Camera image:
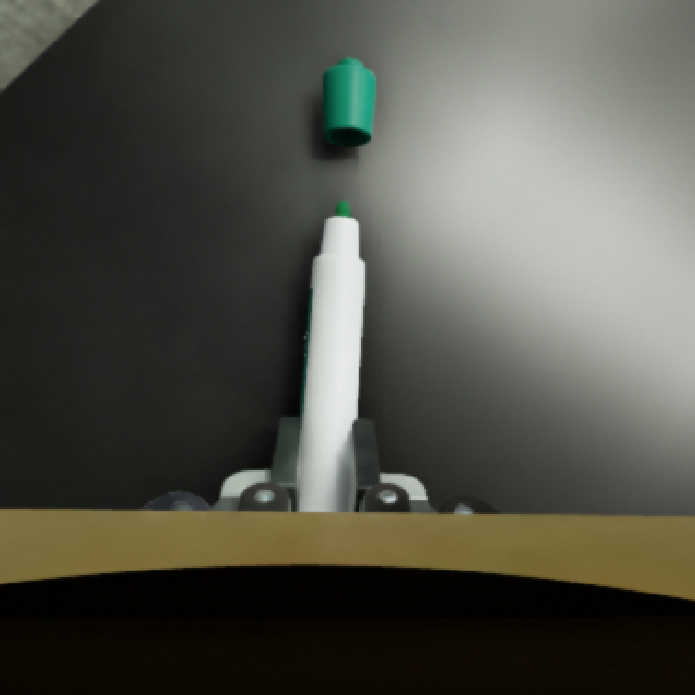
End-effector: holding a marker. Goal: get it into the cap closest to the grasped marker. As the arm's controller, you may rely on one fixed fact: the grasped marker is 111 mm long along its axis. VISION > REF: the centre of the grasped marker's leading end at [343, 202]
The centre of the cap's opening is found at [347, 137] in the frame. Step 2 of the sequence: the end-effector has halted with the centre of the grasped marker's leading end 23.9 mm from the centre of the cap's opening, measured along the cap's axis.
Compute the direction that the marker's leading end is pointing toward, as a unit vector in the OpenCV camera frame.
[0.04, -0.97, 0.23]
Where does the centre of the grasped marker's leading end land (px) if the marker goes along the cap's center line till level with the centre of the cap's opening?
[347, 137]
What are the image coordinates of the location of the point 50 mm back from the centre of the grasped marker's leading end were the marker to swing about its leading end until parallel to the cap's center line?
[335, 348]
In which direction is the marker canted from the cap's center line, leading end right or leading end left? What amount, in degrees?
right, 0.8 degrees
